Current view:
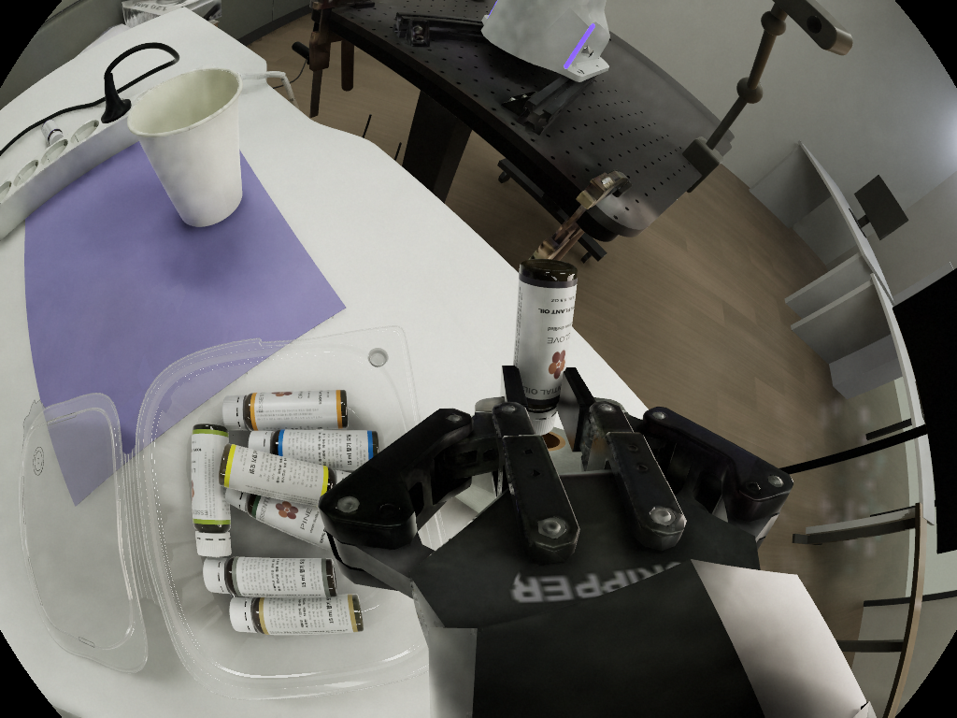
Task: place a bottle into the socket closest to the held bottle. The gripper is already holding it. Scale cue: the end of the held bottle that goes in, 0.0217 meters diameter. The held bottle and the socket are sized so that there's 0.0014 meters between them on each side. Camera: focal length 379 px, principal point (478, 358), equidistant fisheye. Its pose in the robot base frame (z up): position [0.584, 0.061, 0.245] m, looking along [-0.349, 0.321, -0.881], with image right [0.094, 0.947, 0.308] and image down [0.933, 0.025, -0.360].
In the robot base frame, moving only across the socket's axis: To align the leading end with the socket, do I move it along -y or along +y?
+y
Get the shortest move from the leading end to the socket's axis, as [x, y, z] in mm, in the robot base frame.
[-1.5, 5.0, -2.3]
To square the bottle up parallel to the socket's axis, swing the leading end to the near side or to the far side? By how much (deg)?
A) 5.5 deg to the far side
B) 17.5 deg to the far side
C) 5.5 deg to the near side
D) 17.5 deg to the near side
D
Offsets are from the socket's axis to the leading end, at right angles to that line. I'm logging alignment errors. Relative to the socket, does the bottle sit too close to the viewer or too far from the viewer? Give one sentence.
It sits too close to the viewer.
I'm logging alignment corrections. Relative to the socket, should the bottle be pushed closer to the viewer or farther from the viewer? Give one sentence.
It should be pushed farther from the viewer.
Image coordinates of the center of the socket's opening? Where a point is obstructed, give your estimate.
(536, 438)
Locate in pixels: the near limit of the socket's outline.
(535, 448)
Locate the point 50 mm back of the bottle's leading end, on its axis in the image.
(543, 329)
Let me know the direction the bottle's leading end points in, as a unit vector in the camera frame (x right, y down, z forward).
[-0.02, 0.88, 0.47]
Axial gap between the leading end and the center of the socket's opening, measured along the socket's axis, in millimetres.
10.1 mm
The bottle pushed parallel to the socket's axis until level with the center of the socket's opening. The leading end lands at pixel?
(530, 441)
